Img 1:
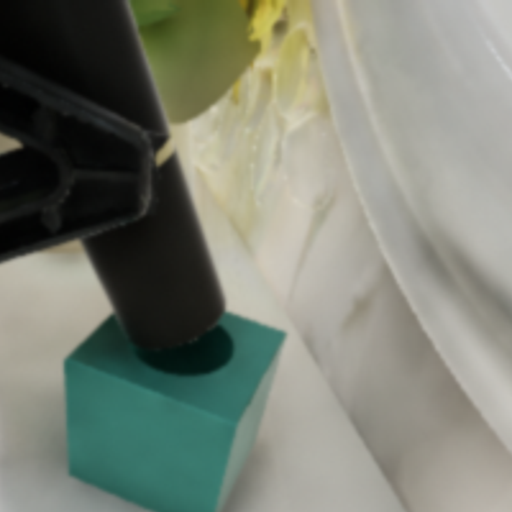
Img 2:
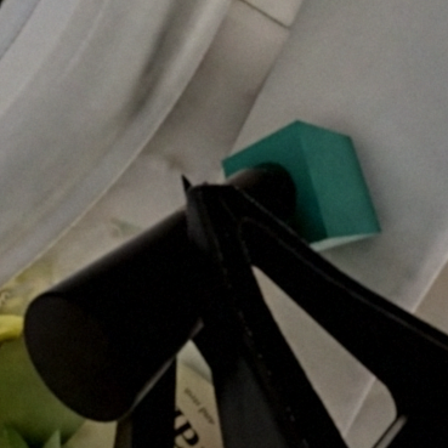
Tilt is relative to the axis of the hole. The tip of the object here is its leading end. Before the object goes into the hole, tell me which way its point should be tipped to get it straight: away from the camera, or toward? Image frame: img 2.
Toward
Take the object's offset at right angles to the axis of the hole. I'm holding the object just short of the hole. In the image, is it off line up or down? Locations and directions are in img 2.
down
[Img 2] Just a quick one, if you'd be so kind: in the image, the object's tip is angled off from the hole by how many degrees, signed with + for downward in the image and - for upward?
-20°
